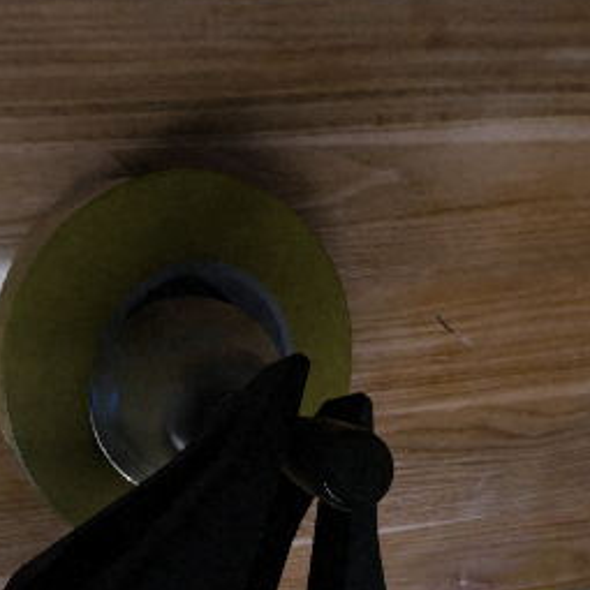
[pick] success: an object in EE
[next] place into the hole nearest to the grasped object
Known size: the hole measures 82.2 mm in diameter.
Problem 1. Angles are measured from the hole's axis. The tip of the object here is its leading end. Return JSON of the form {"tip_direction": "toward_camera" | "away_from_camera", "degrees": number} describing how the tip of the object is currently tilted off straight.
{"tip_direction": "away_from_camera", "degrees": 15}
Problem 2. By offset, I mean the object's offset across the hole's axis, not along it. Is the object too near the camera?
Yes
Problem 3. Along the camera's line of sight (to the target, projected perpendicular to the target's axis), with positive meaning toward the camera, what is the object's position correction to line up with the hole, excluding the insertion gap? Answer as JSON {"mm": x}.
{"mm": -7}
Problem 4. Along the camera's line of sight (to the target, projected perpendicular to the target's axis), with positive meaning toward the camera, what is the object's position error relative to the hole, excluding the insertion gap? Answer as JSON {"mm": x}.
{"mm": 7}
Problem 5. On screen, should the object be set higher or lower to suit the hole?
higher
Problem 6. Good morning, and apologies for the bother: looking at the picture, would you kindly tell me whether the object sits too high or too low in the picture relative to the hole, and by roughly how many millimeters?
Too low, by 11 mm
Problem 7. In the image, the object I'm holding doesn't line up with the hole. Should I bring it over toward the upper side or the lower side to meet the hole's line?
upper
